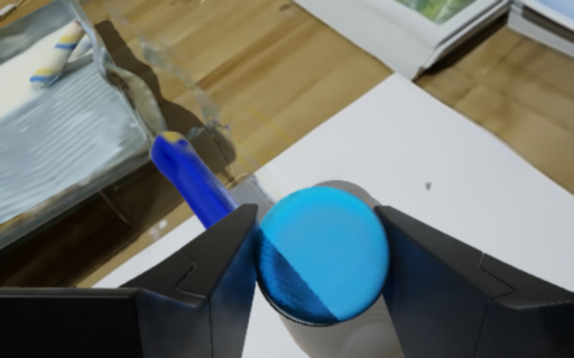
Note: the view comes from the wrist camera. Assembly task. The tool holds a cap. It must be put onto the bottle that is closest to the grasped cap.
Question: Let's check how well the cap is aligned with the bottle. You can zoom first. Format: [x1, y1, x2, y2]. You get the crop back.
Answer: [190, 68, 480, 358]
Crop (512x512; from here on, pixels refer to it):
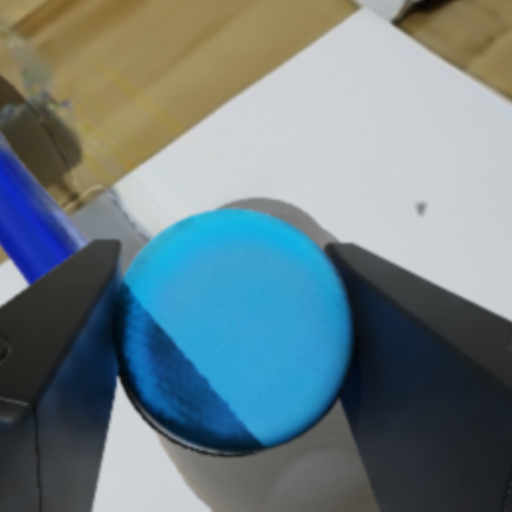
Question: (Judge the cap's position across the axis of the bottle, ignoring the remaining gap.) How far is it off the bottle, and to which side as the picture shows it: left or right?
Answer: 8 mm to the left
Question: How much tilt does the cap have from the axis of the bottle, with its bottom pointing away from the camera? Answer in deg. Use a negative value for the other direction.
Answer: 16
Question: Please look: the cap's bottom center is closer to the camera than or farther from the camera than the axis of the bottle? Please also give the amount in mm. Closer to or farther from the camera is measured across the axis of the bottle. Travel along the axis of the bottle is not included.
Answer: 15 mm closer
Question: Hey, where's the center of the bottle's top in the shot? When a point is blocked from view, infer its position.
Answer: (253, 263)
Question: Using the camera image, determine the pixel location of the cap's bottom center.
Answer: (222, 341)
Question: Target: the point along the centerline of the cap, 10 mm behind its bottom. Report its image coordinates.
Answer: (231, 330)
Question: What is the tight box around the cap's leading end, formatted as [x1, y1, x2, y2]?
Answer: [113, 236, 331, 456]
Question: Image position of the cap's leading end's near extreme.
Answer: (250, 455)
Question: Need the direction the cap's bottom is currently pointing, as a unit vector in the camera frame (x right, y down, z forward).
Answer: [-0.05, 0.33, 0.94]
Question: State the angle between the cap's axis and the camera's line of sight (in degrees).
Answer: 11
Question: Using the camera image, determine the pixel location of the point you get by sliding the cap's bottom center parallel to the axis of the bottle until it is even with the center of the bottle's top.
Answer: (230, 359)
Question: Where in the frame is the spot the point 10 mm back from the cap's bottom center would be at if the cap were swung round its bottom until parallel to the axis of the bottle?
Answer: (212, 315)
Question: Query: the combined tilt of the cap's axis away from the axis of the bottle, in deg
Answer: 19
